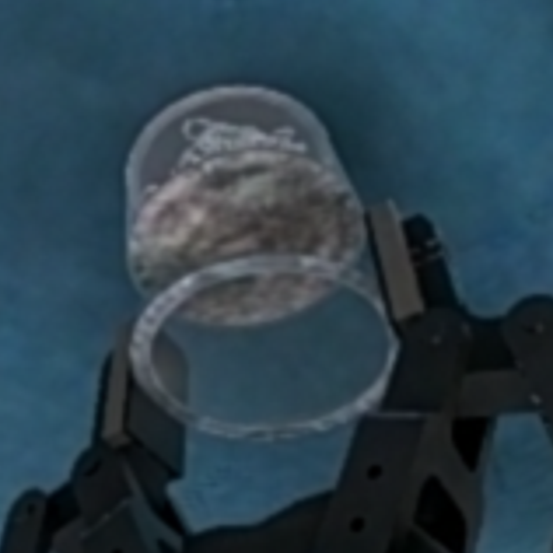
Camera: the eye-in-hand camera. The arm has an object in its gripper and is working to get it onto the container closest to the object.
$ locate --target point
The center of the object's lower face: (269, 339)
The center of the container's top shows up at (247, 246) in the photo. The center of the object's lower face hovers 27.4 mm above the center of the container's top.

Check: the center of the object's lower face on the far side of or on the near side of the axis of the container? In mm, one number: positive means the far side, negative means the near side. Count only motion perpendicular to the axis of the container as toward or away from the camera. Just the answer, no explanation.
3.0
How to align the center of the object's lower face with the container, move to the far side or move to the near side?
near side
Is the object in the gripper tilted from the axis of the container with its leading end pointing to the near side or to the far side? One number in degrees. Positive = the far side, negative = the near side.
1.6
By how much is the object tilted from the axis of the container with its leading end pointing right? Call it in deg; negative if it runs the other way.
6.1
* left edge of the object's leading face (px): (138, 357)
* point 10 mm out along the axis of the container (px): (254, 275)
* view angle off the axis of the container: 43.4 degrees
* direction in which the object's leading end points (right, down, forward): [0.00, -0.76, 0.65]
